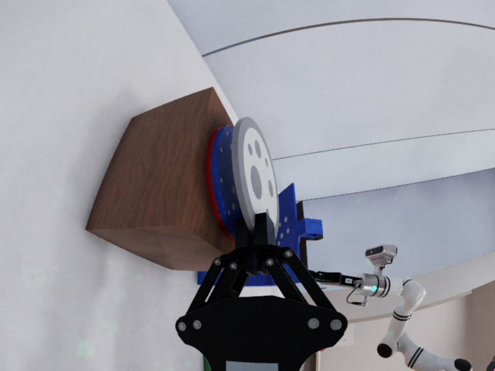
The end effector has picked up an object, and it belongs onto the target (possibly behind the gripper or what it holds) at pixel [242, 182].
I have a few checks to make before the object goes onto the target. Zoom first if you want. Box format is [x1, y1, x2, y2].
[80, 40, 330, 290]
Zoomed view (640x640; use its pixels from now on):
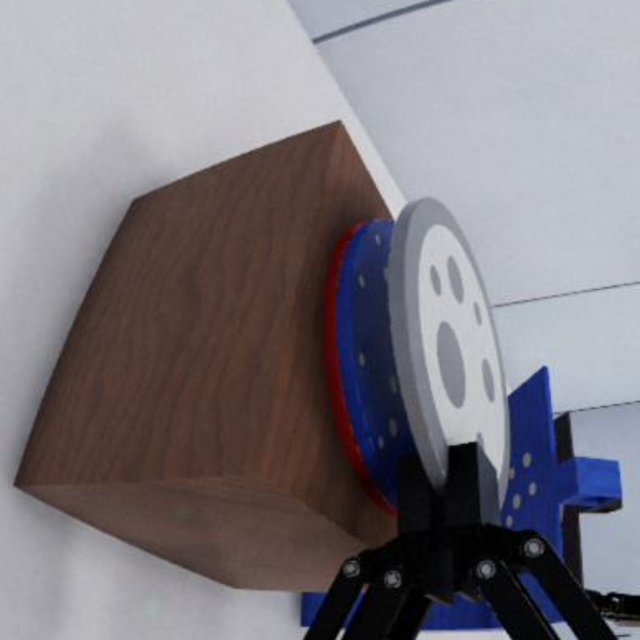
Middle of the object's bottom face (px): (456,361)
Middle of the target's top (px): (416,366)
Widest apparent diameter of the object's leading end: 331 px
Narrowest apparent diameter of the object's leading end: 96 px
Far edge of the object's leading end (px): (490,355)
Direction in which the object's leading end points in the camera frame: [-0.93, 0.17, 0.32]

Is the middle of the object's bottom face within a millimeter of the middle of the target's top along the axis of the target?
No
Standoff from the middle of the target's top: 15.5 mm
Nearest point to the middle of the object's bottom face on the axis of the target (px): (465,358)
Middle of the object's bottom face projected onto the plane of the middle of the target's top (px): (404,369)

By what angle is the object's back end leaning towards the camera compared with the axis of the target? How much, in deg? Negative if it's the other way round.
1

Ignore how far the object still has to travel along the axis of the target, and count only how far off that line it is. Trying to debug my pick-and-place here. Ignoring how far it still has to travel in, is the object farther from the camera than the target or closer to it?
Closer

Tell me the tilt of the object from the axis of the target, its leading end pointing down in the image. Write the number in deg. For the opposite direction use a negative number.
1
